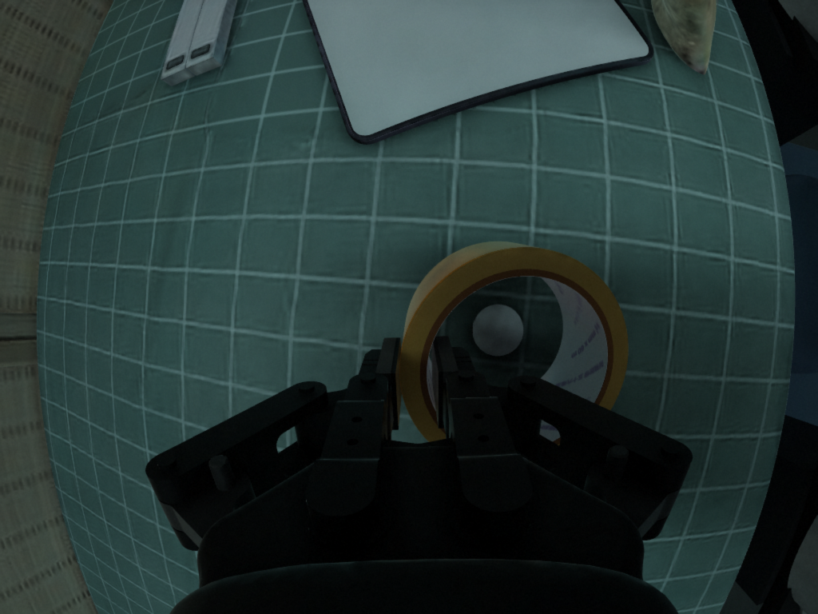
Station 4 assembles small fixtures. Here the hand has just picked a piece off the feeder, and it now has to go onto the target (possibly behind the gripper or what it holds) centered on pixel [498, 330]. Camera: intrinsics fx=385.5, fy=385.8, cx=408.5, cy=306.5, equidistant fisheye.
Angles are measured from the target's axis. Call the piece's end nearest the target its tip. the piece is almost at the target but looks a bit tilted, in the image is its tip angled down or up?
its tip is angled up.
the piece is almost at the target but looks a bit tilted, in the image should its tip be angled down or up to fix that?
its tip should be angled down.
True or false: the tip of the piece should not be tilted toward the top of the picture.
True
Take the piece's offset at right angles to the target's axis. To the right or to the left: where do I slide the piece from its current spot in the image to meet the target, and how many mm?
To the right, 1.9 mm
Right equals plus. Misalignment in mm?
-1.9 mm
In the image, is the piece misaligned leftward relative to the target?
Yes
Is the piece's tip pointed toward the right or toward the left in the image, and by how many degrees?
Toward the left, 8°
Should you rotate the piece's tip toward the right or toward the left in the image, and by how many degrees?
Toward the right, 8°
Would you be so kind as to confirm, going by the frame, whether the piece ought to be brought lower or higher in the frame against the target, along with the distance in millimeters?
Higher, 1.1 mm
